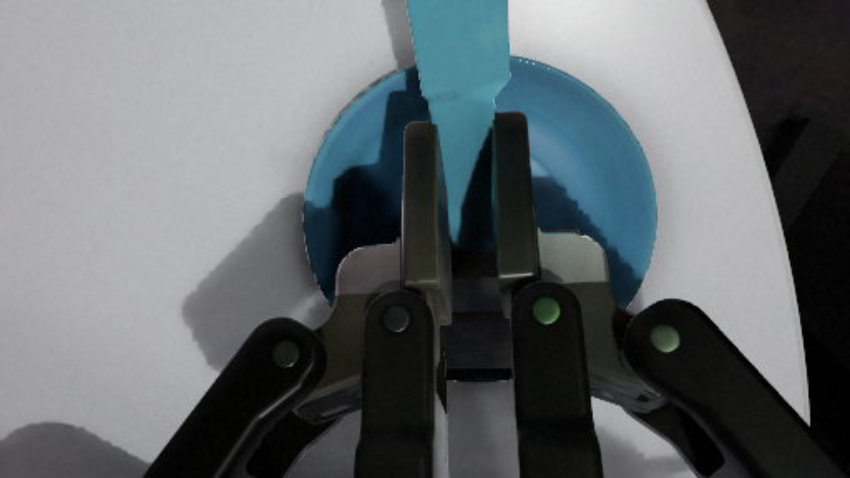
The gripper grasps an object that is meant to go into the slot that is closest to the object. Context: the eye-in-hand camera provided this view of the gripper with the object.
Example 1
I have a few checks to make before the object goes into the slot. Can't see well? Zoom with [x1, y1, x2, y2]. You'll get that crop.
[390, 130, 590, 330]
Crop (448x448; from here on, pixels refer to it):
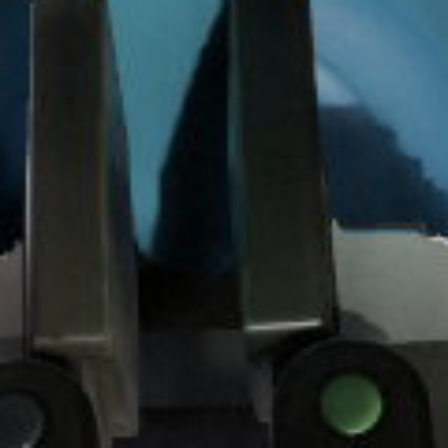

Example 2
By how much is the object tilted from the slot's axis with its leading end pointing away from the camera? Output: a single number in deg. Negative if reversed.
4

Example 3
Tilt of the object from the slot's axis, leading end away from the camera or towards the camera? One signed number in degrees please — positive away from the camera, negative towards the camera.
4

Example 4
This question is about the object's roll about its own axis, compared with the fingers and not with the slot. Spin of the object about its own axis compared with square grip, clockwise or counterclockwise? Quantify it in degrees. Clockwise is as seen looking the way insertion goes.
3 degrees clockwise

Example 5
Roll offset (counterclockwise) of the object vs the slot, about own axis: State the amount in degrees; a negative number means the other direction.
-1

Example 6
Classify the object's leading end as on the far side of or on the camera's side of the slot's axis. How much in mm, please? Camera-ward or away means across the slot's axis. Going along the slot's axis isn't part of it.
3 mm to the far side

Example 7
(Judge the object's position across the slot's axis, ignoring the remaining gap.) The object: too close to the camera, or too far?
Too far

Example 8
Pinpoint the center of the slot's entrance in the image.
[200, 297]

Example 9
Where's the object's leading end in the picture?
[199, 265]

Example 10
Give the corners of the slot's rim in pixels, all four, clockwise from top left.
[118, 269], [283, 262], [284, 327], [115, 333]

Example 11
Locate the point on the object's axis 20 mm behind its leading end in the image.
[186, 161]

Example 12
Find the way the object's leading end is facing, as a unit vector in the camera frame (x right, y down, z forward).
[0.13, 0.55, 0.82]

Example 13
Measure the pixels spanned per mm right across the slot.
8.9

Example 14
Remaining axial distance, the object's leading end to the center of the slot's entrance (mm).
2 mm

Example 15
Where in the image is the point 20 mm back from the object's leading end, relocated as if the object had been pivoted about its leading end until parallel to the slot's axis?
[184, 151]

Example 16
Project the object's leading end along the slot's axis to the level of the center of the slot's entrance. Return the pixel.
[201, 275]
